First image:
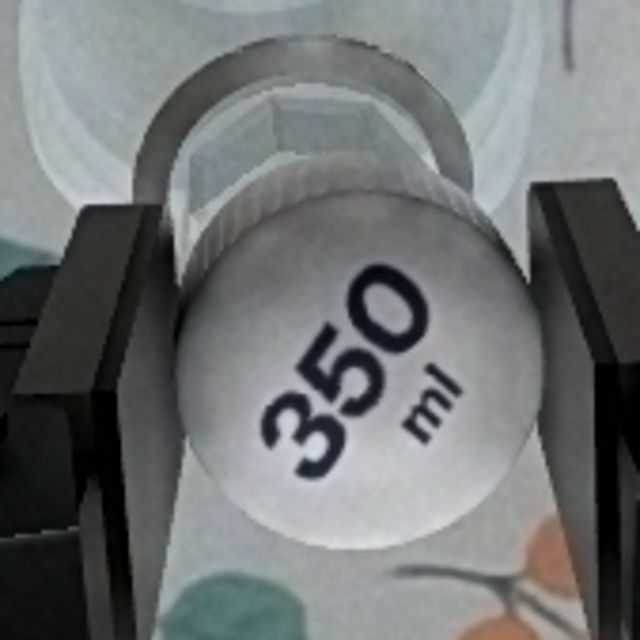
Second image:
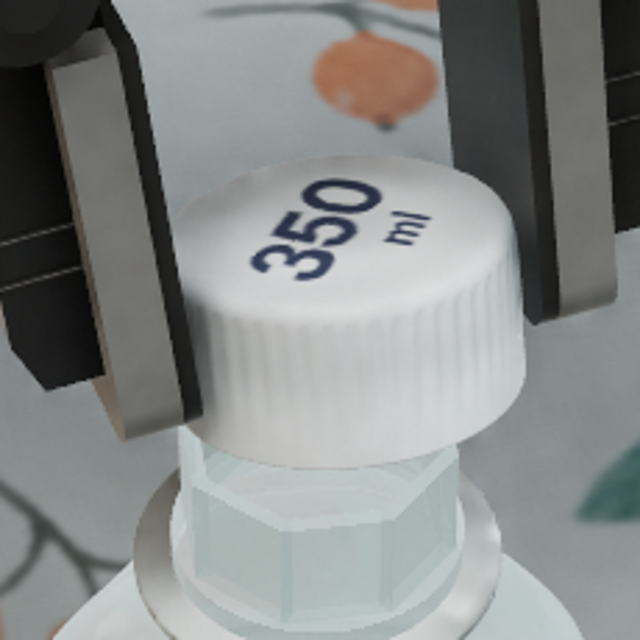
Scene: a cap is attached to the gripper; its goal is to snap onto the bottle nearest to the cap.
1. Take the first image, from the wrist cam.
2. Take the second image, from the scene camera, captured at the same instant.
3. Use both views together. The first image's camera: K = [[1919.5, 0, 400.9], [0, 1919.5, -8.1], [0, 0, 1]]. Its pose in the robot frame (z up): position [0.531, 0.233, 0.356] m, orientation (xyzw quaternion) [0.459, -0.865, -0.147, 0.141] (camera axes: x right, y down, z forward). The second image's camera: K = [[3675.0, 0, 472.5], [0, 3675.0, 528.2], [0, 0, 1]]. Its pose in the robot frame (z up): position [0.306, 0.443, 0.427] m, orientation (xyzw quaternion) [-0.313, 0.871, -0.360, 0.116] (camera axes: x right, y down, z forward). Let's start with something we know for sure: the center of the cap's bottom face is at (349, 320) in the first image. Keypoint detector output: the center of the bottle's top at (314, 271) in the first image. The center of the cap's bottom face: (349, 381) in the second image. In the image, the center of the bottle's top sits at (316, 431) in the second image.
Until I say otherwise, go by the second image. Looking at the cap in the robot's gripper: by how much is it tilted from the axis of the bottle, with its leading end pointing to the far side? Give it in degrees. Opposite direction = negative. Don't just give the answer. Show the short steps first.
If it were straight, the cap would be seen about 47° from end-on
It's seen about 61° from end-on
Its tail end leans 61 - 47 = 14° to the far side, so its leading end points to the near side
Answer: -14
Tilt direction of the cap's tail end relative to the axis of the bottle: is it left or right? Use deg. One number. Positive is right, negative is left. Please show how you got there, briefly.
Leading end at (349, 381)
10 mm back along its center line: (339, 276)
If it were straight, that would be at (349, 293)
The difference has a component of 9.8 px left
At about 12.19 px/mm, that's 9.8 / 12.19 = 0.8 mm
Its tail end leans asin(0.8 / 10) = 5° that way, so its leading end points right
Answer: -5
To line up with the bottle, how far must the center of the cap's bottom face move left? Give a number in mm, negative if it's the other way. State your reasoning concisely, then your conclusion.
Leading end at (349, 381), bottle at (316, 431)
Gap along the axis ≈ 6.3 mm
Pushed straight on, it lands at (349, 435)
Its miss has a component of 32.4 px right
Scale that way ≈ 11.77 px/mm
Offset = 32.4 / 11.77 = 2.8 mm
Answer: 2.8
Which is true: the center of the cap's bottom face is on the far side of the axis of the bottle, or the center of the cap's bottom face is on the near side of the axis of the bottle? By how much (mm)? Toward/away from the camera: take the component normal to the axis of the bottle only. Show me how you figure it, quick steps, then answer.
The second image: leading end at (349, 381), bottle at (316, 431)
The first image: leading end at (349, 320), bottle at (314, 271)
Let g be the gap along the axis, d the offset away from the second image's camera, and s the offset to the right in the second image
s ≈ 2.8 mm
In the second image it looks 4.2 mm out along the axis: 0.72 g + 0.7 d = 4.2
In the first image it looks 4.5 mm out along the axis: 0.52 g - 0.79 d + 0.32 s = 4.5
Solving: g = 6.3 mm, d = -0.4 mm
Answer: near side, 0.4 mm
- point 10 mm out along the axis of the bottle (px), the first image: (323, 333)
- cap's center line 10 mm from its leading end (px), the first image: (358, 357)
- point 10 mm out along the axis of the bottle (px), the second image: (316, 345)
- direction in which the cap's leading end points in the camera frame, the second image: [0.07, 0.85, 0.52]
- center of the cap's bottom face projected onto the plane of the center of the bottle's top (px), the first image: (343, 281)
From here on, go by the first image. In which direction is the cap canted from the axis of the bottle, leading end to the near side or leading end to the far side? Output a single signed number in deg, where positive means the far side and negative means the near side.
15
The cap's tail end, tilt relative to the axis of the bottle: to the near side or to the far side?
near side
